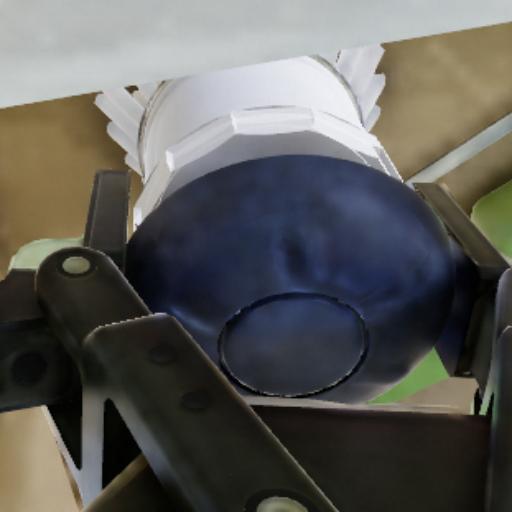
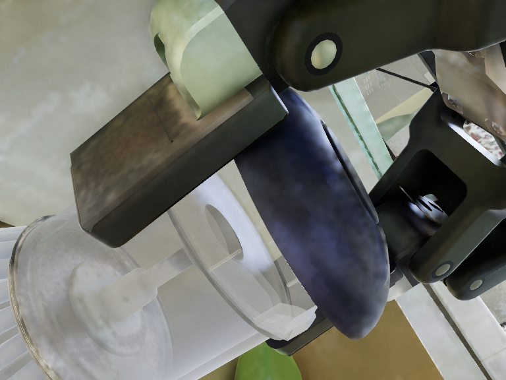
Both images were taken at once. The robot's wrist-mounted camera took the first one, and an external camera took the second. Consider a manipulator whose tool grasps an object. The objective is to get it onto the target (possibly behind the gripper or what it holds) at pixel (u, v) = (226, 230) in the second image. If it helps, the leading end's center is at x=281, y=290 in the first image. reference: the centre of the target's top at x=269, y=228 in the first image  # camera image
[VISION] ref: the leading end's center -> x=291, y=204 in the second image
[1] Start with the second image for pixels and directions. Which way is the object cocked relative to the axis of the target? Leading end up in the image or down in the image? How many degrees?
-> up, 5 degrees
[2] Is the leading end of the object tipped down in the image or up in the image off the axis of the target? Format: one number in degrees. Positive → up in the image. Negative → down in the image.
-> 5
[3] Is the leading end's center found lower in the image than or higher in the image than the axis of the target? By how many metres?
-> lower, 0.0029 m
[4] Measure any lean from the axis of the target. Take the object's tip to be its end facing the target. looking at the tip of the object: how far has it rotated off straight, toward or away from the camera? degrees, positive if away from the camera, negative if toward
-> +4°
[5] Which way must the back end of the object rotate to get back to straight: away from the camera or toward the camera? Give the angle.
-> Away from the camera, 4°
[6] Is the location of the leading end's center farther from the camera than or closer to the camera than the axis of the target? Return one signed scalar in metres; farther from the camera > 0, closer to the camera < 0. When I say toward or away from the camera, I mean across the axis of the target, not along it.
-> -0.0019
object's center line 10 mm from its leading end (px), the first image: x=289, y=331
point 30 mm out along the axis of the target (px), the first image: x=293, y=329
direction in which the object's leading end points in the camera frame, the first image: [0.02, -0.57, 0.82]
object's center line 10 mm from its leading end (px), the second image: x=333, y=182
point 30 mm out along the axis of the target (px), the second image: x=343, y=153
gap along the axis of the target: 0.0153 m
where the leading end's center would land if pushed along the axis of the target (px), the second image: x=231, y=242
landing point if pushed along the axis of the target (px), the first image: x=270, y=242
